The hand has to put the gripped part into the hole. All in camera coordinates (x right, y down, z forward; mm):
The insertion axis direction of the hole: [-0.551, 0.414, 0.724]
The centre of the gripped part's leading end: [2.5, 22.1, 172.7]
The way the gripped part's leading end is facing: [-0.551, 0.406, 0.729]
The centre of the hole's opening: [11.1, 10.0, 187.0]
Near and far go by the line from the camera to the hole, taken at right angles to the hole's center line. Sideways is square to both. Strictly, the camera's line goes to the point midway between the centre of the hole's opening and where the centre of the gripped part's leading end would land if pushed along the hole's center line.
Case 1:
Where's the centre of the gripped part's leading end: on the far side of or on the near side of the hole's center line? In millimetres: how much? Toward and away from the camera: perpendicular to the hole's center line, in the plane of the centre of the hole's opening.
19.3 mm to the near side
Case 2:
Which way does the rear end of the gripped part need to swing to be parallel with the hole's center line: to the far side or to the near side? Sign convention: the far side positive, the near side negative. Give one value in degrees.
0
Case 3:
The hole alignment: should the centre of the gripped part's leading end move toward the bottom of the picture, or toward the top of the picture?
up
